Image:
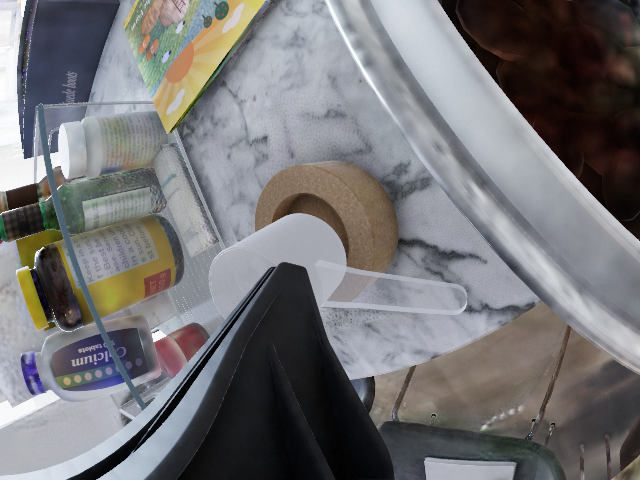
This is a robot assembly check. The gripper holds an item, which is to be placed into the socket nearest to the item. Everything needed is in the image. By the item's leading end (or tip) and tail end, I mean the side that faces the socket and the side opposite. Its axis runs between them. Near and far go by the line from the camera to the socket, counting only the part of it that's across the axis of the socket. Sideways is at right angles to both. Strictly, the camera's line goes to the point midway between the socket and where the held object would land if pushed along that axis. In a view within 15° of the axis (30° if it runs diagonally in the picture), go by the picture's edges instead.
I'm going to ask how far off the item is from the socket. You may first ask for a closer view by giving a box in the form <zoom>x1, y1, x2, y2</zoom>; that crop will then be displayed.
<zoom>200, 180, 380, 360</zoom>
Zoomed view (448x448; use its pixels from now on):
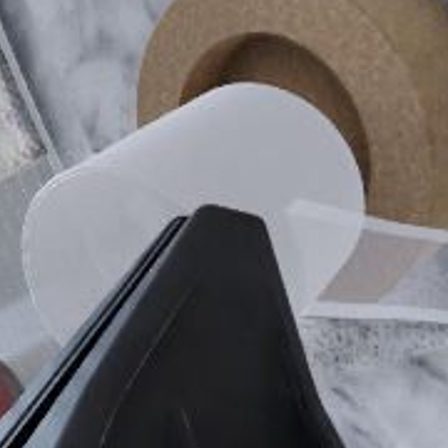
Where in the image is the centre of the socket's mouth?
(265, 149)
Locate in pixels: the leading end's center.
(267, 184)
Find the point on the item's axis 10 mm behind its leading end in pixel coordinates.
(243, 203)
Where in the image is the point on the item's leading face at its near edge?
(351, 143)
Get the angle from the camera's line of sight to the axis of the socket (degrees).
41°
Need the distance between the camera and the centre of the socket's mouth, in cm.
16.8 cm
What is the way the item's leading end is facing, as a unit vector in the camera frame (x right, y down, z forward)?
[0.43, -0.35, 0.83]
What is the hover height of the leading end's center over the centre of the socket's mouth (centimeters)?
0.54 cm
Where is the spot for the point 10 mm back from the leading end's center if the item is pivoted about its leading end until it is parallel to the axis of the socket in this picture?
(236, 199)
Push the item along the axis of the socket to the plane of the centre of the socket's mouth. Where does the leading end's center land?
(282, 176)
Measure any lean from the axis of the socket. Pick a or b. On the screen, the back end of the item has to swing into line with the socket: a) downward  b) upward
b
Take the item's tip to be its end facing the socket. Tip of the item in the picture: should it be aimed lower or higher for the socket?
lower
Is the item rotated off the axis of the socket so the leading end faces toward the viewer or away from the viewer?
Away
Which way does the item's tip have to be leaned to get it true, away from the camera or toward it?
Toward
